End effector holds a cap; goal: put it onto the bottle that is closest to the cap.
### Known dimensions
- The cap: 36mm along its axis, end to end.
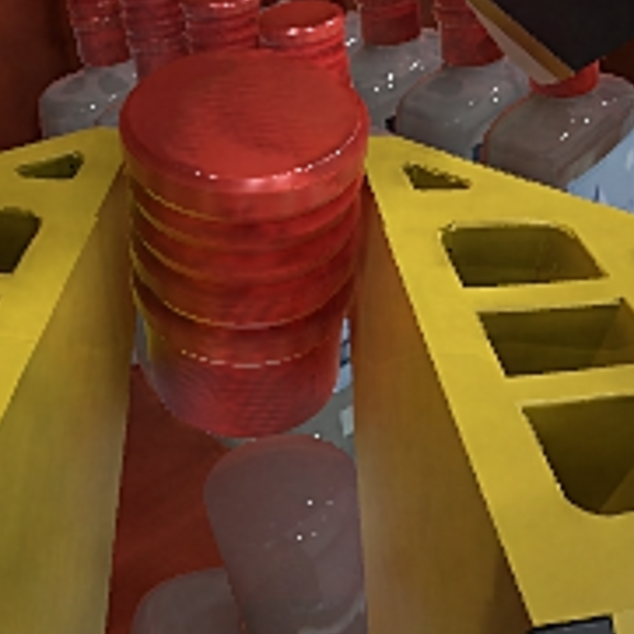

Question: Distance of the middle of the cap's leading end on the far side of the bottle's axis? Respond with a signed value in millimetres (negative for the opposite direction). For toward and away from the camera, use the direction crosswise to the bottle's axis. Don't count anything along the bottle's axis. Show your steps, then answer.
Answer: Bottom at (244, 368), bottle at (281, 487)
Gap along the axis ≈ 16.8 mm
Pushed straight on, it lands at (265, 463)
Its miss has a component of 26.6 px further from the camera
Scale that way ≈ 5.9 px/mm
Offset = 26.6 / 5.9 = 4.5 mm
So: +4.5
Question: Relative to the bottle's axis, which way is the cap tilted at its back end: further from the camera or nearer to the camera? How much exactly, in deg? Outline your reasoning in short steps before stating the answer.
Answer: Bottom at (244, 368)
30 mm back along its center line: (243, 164)
If it were straight, that would be at (200, 142)
The difference has a component of 23.2 px nearer to the camera
At about 4.99 px/mm, that's 23.2 / 4.99 = 4.6 mm
Its back end leans asin(4.6 / 30) = 9° that way, so its bottom points further from the camera
So: nearer, 9 degrees
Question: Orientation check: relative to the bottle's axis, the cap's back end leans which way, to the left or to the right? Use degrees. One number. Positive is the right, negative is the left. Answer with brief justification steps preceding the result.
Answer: Bottom at (244, 368)
30 mm back along its center line: (243, 164)
If it were straight, that would be at (200, 142)
The difference has a component of 38.2 px to the right
At about 10.63 px/mm, that's 38.2 / 10.63 = 3.6 mm
Its back end leans asin(3.6 / 30) = 7° that way, so its bottom points to the left
So: +7
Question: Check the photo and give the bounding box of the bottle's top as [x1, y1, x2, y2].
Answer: [203, 434, 359, 545]
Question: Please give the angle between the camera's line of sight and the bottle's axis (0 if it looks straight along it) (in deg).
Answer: 40 degrees
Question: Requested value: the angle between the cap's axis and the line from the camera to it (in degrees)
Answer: 39 degrees
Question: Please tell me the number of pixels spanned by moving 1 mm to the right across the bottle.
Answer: 8.5
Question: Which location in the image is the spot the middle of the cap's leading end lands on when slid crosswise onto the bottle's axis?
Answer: (261, 393)
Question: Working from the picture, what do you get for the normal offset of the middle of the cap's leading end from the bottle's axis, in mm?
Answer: 4.7 mm
